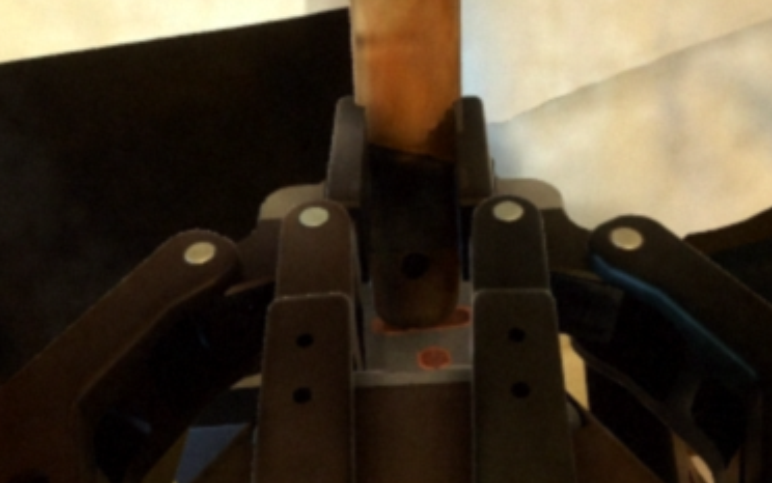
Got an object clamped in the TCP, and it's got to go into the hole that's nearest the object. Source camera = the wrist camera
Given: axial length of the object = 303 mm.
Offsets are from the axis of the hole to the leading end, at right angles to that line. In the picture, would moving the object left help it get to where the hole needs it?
No
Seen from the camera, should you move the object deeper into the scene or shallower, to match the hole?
Deeper
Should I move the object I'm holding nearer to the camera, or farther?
I should move it farther.
